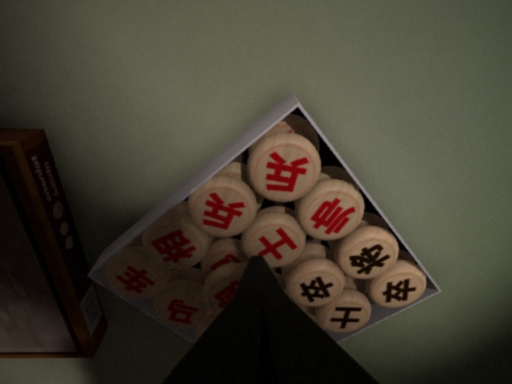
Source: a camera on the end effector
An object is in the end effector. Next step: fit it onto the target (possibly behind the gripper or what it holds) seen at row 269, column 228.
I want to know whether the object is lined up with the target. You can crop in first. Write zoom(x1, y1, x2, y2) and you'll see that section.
zoom(180, 190, 300, 310)
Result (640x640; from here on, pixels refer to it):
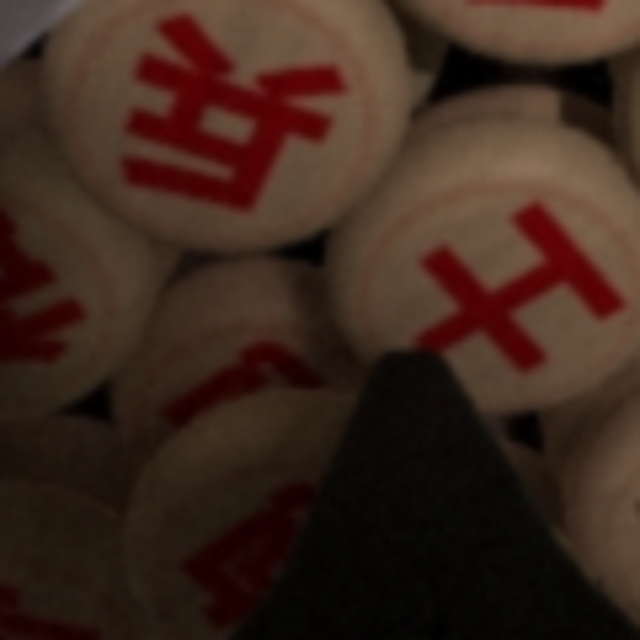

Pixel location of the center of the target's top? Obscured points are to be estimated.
(260, 423)

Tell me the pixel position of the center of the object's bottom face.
(298, 508)

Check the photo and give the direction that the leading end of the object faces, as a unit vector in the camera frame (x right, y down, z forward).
[-0.01, -0.38, 0.93]

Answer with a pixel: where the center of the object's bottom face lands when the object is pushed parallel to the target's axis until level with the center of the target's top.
(302, 427)

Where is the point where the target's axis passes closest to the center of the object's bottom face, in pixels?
(254, 504)

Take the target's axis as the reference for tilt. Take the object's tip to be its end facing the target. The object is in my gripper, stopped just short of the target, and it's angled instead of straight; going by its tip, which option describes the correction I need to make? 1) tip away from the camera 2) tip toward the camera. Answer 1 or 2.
2

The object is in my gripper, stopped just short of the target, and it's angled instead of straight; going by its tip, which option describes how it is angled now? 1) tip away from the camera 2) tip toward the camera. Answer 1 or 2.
1

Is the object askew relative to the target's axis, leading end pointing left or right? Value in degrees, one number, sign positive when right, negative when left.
1

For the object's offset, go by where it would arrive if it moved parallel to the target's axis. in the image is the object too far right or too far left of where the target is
too far right

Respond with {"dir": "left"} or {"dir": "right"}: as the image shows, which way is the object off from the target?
{"dir": "right"}
